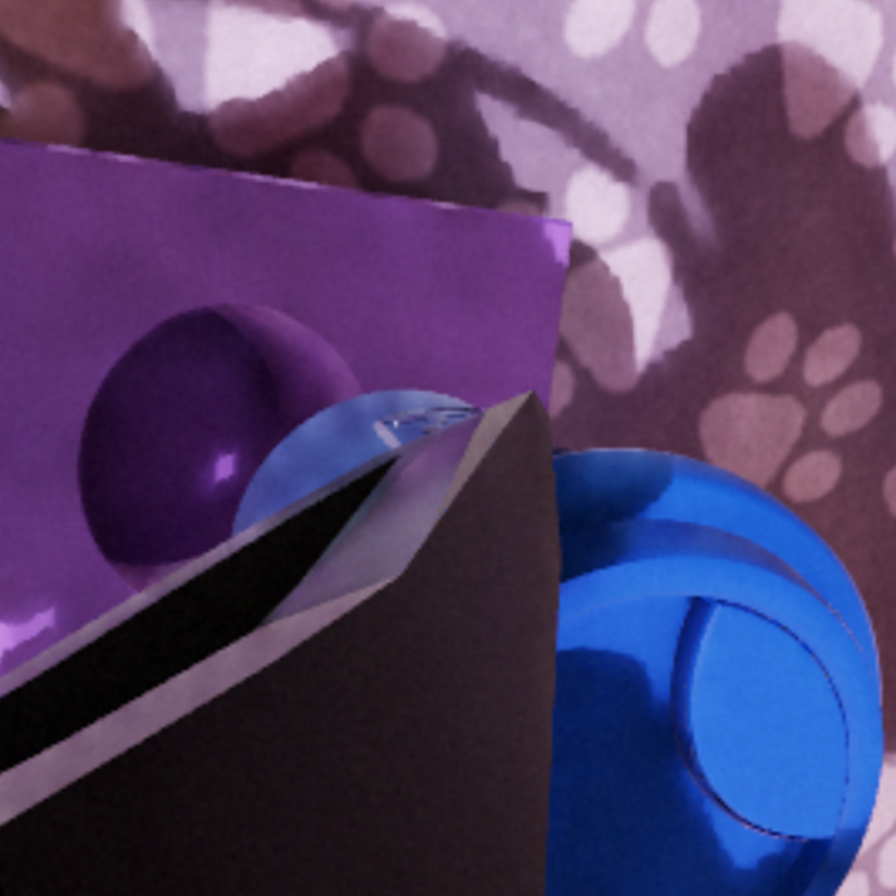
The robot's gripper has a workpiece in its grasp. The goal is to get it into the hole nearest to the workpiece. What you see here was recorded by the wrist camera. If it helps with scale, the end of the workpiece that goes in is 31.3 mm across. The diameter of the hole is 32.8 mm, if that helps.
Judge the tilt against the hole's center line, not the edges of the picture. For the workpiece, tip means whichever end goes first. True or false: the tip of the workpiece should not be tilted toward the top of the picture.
True

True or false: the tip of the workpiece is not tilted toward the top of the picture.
False

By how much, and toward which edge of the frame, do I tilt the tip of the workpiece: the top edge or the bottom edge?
11.4° toward the bottom edge

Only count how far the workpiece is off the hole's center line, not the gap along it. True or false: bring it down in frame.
False

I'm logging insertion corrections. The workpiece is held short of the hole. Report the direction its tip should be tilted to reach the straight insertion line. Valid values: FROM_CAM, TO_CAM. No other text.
TO_CAM

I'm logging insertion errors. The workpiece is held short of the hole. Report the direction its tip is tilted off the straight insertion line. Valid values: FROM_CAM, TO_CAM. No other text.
FROM_CAM

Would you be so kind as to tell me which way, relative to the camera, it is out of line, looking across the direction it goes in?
Away from the camera
